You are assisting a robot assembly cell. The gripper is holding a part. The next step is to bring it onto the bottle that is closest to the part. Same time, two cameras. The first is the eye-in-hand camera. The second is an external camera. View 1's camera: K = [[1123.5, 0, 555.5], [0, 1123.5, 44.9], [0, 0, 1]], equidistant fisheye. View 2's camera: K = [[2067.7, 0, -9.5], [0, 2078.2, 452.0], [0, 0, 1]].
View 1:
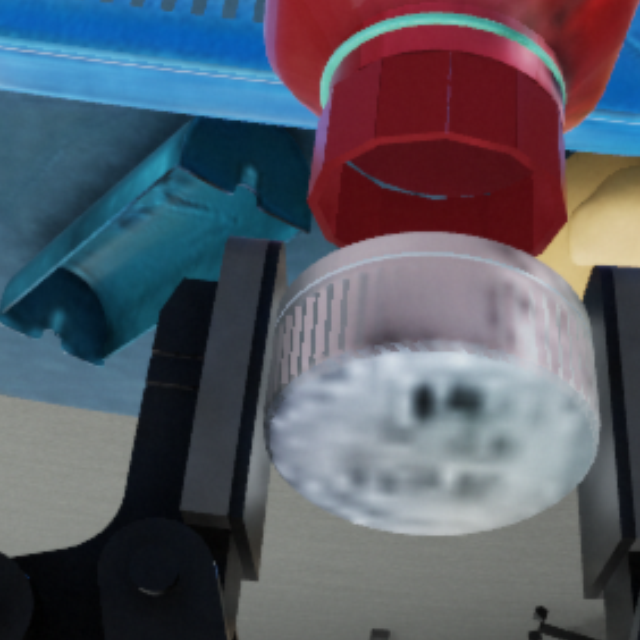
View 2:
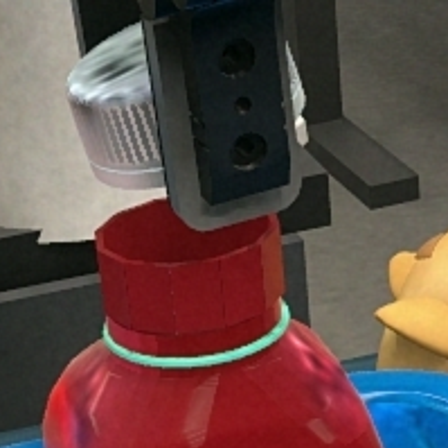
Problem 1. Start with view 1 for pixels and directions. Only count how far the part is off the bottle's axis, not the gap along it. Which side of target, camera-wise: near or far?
Far.
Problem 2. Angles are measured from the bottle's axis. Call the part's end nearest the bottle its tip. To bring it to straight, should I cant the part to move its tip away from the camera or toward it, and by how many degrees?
Tip toward the camera, 13.1°
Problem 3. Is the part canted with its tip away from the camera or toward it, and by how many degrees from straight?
Tip away from the camera, 13.1°
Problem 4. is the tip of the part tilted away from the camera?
yes
